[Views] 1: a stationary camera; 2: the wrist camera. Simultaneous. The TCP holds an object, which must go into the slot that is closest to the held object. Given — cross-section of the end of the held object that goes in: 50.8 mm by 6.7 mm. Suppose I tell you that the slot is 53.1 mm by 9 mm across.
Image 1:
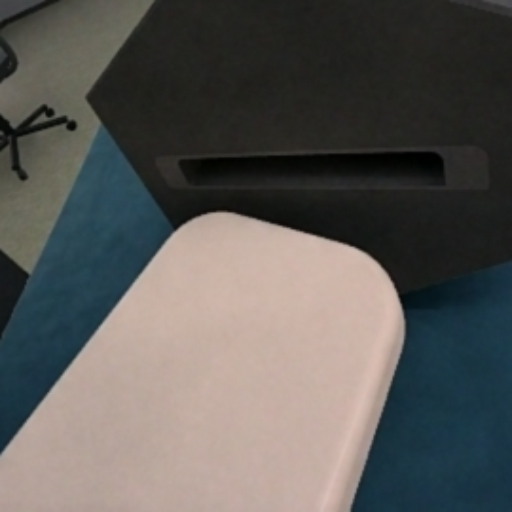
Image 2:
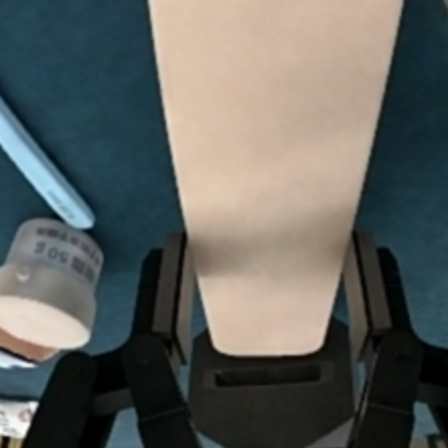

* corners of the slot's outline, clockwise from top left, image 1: (174,159), (443,148), (445,186), (189,185)
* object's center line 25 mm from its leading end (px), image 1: (224,343)
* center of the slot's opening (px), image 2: (266,376)
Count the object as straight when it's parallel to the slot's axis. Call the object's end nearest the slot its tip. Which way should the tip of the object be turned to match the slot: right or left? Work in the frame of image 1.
Left
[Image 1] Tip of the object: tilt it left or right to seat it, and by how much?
Left by 14.6°
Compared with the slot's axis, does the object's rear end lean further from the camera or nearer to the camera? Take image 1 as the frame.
further
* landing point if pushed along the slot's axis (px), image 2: (271,355)
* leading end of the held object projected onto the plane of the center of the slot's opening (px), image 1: (294,206)
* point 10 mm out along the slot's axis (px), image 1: (282,210)
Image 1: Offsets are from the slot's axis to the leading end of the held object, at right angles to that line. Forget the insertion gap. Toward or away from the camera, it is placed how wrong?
Too far away from the camera
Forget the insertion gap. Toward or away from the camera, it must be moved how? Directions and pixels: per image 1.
Toward the camera
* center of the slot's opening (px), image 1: (292,170)
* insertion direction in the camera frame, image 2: [0.20, 0.68, 0.70]
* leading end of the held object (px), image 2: (267,350)
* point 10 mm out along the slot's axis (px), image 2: (261,369)
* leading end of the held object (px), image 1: (288,232)
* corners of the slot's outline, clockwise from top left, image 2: (215,371), (320,363), (321,381), (214,387)
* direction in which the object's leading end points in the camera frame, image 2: [-0.07, 0.68, 0.73]
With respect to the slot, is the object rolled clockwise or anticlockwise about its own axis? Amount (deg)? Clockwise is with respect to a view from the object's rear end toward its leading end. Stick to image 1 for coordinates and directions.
2.3° anticlockwise
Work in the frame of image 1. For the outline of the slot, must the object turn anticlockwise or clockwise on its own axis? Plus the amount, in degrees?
2.3° clockwise
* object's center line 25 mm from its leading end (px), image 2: (268,329)
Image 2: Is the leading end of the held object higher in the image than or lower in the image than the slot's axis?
higher
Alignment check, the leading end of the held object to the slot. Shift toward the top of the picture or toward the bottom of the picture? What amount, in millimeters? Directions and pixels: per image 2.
11.2 mm down
